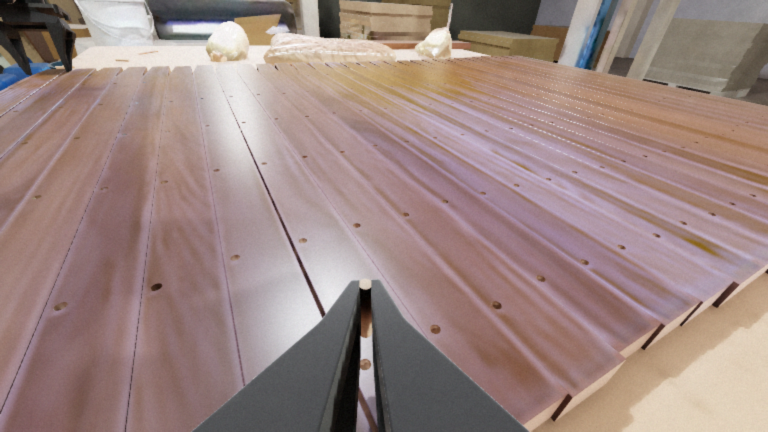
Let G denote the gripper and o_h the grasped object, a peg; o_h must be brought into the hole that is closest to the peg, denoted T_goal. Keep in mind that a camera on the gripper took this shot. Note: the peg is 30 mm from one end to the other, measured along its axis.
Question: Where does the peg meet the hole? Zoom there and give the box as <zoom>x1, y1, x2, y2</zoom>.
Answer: <zoom>290, 250, 430, 390</zoom>
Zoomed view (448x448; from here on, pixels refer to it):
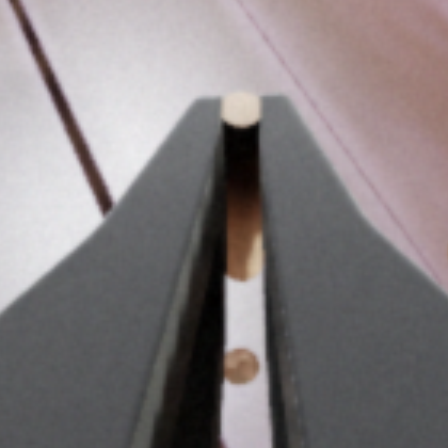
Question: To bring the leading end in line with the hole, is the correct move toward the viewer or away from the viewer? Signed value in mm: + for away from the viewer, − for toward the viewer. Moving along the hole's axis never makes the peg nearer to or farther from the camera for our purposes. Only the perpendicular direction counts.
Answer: -0.6
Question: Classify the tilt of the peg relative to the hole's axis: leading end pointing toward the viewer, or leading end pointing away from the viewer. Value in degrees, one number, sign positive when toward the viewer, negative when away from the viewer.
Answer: -4
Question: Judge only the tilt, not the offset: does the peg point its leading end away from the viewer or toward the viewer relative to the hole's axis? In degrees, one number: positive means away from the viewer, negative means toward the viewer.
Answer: 4
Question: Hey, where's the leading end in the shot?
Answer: (241, 264)
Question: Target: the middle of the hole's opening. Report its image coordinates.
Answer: (239, 366)
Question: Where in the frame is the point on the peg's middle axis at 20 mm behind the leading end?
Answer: (241, 166)
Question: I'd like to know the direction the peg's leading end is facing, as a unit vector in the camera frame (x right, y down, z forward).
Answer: [-0.04, 0.78, 0.62]
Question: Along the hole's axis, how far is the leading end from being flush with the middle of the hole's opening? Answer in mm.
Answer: 21.9 mm
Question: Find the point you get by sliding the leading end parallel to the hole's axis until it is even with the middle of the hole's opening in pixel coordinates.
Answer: (238, 362)
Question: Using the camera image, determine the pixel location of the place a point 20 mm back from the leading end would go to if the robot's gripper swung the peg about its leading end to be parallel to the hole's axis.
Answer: (245, 156)
